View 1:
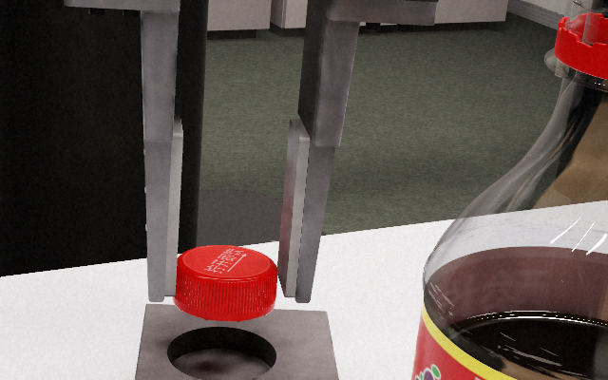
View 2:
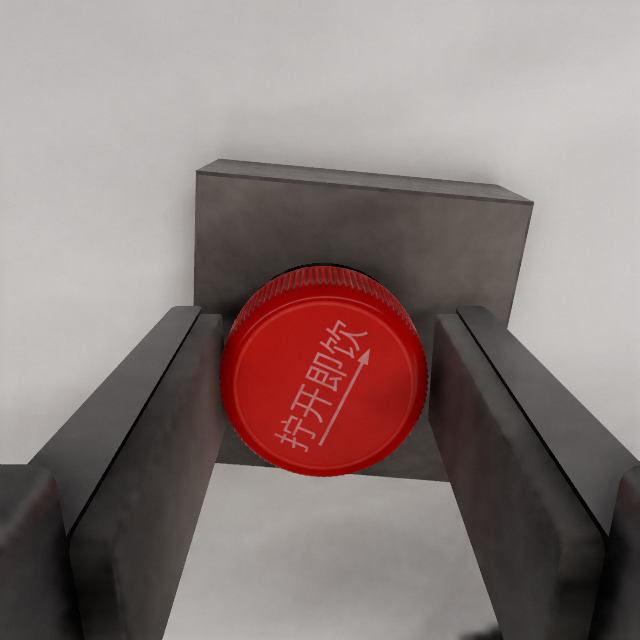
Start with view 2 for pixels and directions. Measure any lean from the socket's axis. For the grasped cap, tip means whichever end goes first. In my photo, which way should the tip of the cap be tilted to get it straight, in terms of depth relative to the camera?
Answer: Toward the camera

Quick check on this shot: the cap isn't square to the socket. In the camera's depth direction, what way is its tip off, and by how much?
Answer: Away from the camera, 4°

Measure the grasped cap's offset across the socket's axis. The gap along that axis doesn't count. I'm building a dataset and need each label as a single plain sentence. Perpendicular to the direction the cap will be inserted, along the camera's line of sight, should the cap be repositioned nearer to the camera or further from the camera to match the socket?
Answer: It should be repositioned further from the camera.

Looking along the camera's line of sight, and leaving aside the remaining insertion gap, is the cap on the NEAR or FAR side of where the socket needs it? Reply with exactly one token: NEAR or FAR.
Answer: NEAR

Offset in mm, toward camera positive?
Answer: 4.2 mm
